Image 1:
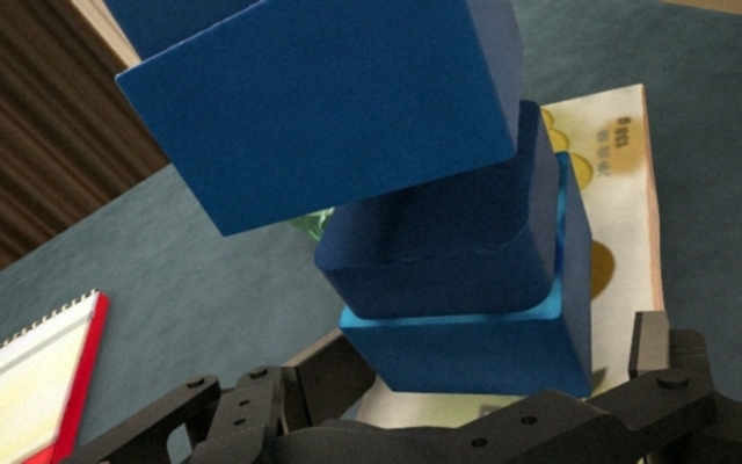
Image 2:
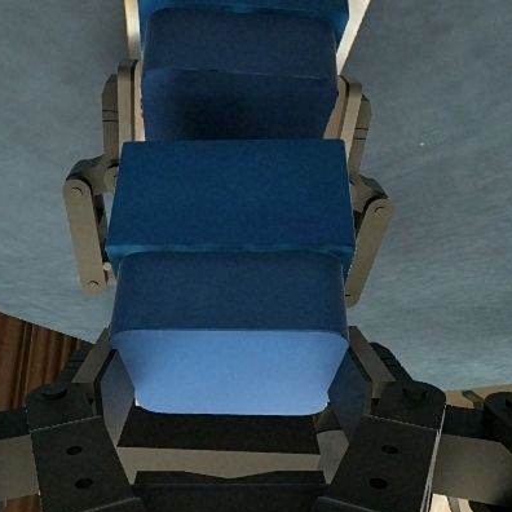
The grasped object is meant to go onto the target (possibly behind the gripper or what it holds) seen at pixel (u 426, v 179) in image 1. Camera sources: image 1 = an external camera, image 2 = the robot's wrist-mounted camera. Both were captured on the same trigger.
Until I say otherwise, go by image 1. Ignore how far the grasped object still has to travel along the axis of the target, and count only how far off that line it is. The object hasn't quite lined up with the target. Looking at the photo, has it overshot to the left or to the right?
It has overshot to the left.
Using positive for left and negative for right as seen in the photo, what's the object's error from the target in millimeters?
+3 mm
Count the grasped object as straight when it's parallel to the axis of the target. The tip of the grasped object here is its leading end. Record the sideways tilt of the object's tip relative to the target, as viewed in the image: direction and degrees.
Left, 4°
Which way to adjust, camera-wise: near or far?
Far.
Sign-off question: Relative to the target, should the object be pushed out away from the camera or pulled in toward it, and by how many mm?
Out away from the camera, 8 mm
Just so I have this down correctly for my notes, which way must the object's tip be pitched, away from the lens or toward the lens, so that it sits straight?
Away
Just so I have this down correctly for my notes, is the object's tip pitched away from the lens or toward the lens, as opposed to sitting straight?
Toward
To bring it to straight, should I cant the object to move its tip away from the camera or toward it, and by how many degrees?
Tip away from the camera, 9°
